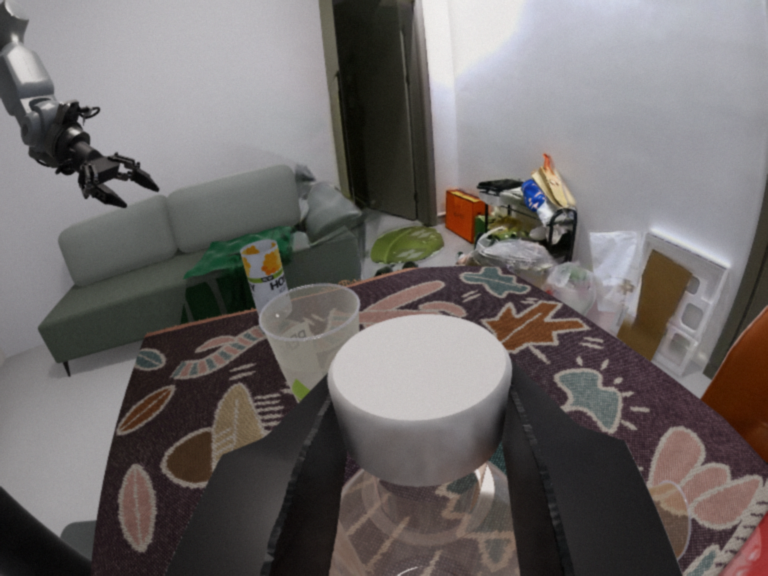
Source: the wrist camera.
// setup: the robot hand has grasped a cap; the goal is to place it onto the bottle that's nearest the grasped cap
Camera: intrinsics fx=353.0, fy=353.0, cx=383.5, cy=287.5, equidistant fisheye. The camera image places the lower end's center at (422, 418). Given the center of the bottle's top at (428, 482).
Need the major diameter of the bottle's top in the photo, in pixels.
134 px
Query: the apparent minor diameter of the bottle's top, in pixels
111 px
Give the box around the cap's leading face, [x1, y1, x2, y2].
[342, 369, 504, 486]
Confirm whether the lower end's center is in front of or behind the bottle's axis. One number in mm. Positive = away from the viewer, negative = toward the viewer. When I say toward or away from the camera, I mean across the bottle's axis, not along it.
-4
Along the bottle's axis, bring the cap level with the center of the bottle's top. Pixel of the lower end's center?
(423, 495)
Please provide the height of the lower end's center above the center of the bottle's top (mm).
34 mm
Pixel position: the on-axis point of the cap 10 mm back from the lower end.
(420, 381)
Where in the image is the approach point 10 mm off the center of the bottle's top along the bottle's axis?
(429, 464)
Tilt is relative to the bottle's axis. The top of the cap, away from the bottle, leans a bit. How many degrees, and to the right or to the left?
2° to the left
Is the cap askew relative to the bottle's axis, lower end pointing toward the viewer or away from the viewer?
Toward
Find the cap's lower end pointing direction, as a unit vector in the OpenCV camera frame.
[0.11, 0.90, 0.42]
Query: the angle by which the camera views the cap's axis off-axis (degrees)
44°
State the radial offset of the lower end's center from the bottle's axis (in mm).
4 mm
